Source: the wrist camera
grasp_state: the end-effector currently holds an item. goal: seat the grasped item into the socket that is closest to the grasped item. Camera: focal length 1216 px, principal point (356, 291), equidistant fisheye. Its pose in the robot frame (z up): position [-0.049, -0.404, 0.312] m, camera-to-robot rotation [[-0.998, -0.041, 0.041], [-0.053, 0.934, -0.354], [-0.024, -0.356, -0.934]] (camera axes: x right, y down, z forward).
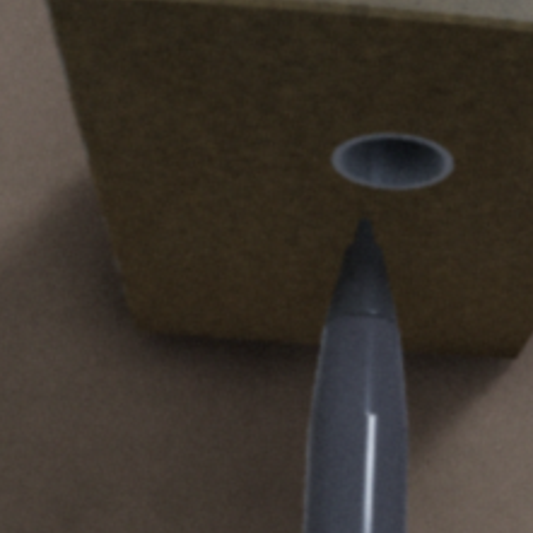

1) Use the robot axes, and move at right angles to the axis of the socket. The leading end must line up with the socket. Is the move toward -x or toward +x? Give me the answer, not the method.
-x

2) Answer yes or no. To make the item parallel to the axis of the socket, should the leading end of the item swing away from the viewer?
no

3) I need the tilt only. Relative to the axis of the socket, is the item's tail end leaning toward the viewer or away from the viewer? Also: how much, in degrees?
4° toward

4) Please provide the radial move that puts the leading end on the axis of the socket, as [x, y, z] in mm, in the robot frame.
[-2.6, 0.0, 3.9]

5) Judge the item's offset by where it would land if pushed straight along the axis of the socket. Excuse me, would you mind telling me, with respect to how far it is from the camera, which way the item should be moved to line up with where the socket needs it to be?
Nearer the camera

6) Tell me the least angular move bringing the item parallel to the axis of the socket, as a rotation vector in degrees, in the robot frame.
[-4, 0, -1]

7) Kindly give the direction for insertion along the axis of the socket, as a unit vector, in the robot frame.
[0.00, -1.00, 0.00]

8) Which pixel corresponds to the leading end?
(364, 217)

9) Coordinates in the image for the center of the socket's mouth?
(392, 162)

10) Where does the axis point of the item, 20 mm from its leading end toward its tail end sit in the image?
(359, 408)

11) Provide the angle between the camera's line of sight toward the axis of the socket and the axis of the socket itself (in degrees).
63

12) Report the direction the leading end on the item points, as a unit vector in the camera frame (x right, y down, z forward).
[0.03, -0.91, 0.42]

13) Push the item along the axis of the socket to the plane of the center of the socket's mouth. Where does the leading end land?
(367, 179)

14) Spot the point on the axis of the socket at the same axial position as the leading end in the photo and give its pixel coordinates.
(390, 202)

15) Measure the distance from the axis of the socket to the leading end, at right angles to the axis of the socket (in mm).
5
